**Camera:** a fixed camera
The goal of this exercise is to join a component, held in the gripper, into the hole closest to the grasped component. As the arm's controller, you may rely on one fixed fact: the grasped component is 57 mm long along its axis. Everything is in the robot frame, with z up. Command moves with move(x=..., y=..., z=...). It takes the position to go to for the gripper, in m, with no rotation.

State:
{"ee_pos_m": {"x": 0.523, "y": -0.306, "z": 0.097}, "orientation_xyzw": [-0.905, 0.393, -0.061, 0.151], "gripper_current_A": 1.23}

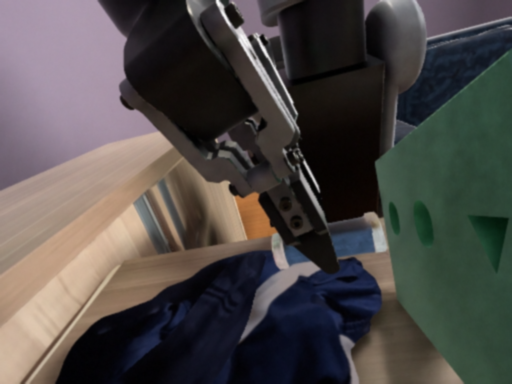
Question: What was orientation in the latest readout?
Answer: [-0.905, 0.393, -0.061, 0.151]
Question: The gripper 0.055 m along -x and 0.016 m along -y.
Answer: move(x=0.468, y=-0.322, z=0.097)
